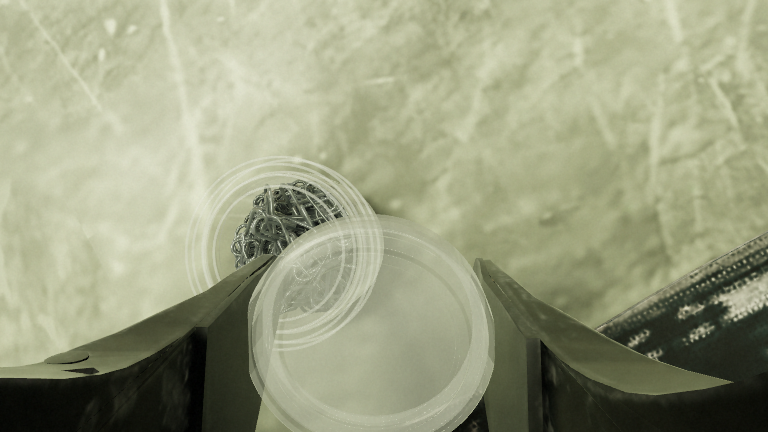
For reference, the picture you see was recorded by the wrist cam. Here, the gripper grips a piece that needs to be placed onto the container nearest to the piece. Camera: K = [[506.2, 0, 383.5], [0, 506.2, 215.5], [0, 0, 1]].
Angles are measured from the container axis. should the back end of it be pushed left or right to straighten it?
left
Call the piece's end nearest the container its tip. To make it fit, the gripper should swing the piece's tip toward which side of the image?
Right
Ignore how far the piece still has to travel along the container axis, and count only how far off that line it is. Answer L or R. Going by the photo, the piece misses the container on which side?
R
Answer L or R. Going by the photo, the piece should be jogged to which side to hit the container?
L
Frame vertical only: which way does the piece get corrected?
Toward the top
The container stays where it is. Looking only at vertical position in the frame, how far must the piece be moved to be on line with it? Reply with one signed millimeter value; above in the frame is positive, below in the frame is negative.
+17.1 mm
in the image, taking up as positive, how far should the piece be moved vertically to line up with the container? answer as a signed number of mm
+17.1 mm
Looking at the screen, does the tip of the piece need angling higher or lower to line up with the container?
Lower
